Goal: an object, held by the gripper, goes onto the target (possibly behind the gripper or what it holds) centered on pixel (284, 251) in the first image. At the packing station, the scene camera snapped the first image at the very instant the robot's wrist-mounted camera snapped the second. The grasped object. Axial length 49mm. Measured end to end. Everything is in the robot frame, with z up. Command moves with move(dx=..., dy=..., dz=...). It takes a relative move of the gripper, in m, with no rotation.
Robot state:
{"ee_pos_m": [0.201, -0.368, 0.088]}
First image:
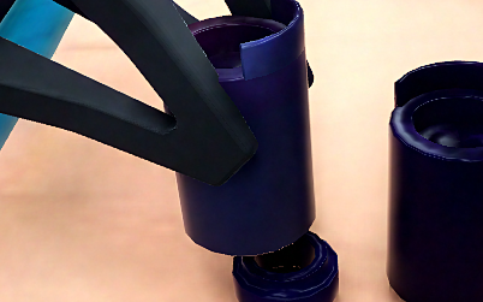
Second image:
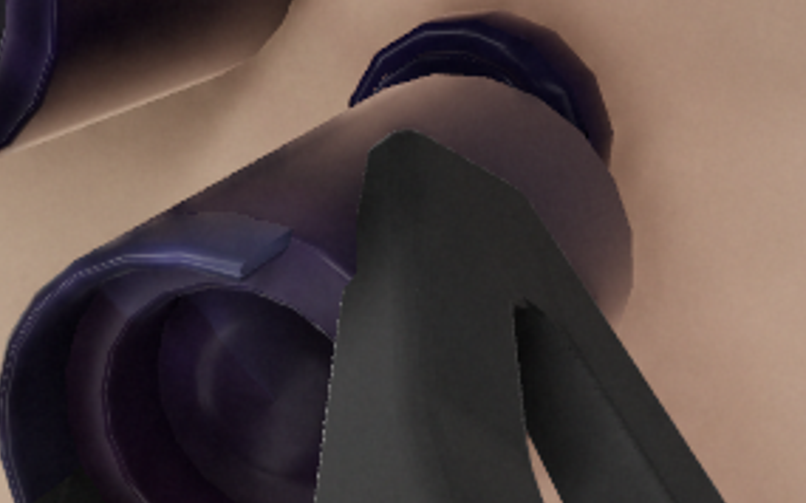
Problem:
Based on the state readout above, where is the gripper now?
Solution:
[0.201, -0.368, 0.088]

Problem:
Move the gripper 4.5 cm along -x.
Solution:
move(dx=-0.045, dy=0.000, dz=0.000)
